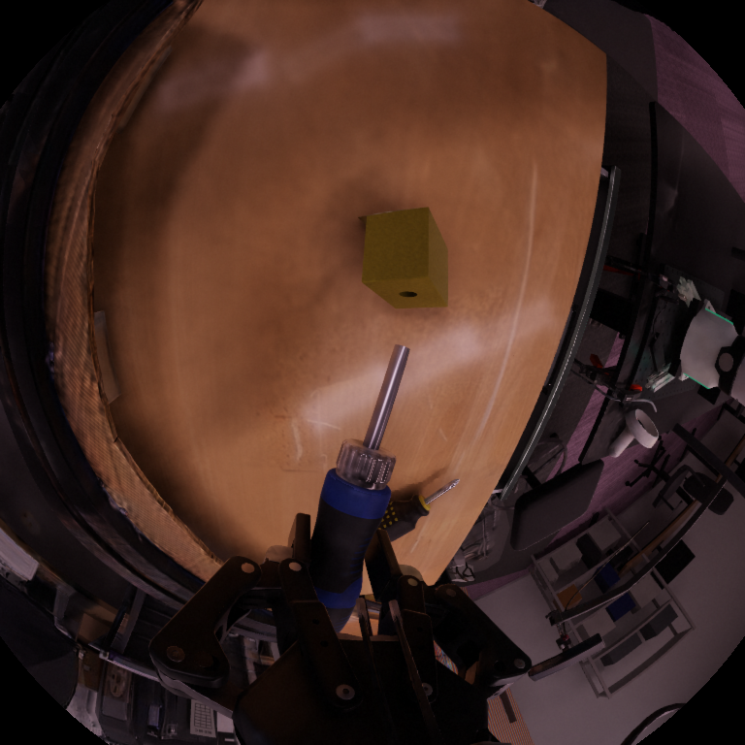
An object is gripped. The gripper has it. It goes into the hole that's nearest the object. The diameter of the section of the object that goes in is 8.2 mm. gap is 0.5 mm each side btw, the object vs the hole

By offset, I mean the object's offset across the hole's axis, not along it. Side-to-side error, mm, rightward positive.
-1.6 mm
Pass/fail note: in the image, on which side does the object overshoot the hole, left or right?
Left
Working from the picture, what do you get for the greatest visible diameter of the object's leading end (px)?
16 px
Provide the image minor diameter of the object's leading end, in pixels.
2 px
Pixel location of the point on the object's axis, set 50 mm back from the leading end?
(371, 444)
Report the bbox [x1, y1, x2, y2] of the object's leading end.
[394, 344, 410, 349]
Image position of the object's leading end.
(402, 346)
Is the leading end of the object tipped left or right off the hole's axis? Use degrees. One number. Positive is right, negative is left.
14.0
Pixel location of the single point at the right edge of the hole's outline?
(417, 294)
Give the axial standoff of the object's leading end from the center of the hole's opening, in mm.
26.5 mm
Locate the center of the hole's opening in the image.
(408, 294)
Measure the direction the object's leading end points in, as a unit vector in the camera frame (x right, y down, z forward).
[0.30, -0.95, 0.05]
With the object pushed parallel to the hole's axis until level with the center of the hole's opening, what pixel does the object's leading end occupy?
(404, 295)
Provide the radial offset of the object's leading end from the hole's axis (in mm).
2.3 mm
